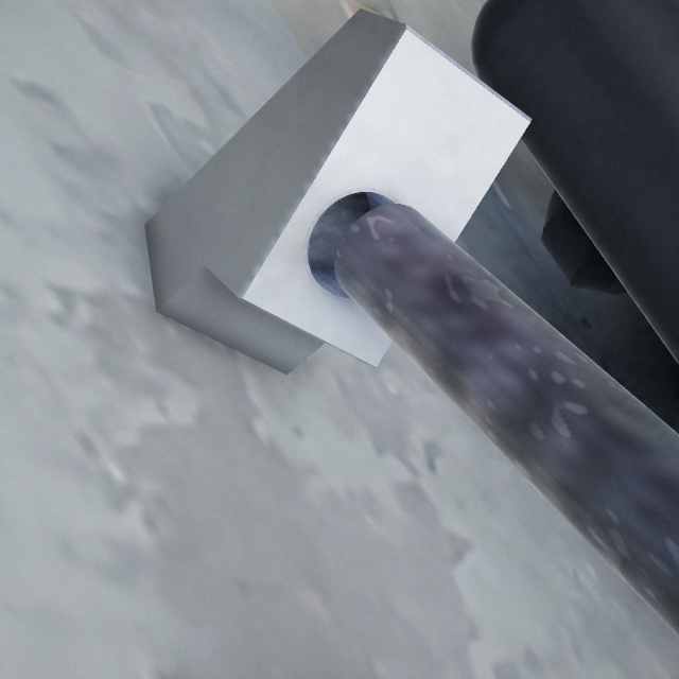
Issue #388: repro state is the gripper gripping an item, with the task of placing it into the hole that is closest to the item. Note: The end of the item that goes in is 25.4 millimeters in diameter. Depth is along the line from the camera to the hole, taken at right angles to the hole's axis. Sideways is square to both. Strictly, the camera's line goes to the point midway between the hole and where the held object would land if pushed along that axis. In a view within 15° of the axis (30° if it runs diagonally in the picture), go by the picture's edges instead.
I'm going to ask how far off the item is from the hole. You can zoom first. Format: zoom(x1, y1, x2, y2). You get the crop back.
zoom(250, 40, 670, 460)
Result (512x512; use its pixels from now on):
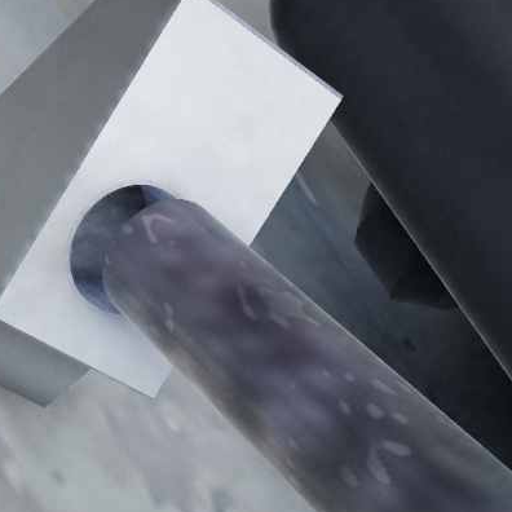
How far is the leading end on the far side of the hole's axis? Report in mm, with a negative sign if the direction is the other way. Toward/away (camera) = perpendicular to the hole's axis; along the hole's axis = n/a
4.5
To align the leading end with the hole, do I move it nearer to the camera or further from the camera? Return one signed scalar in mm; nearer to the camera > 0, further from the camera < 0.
4.5
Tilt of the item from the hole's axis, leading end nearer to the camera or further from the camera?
Nearer
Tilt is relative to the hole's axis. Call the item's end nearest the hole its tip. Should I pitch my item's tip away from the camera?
Yes.
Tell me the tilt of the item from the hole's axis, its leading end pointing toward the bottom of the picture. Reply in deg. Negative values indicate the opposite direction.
-6
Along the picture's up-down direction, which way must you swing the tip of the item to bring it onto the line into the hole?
Downward
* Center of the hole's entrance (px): (131, 250)
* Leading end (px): (159, 257)
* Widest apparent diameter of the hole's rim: 136 px
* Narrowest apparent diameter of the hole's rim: 114 px
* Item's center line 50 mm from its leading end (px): (304, 395)
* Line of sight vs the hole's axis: 33°
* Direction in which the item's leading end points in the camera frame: [-0.46, -0.52, 0.72]
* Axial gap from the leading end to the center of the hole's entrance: 2.4 mm
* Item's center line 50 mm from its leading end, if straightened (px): (298, 354)
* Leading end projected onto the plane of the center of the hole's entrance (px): (153, 253)
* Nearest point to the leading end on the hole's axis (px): (137, 254)
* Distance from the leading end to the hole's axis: 4.9 mm
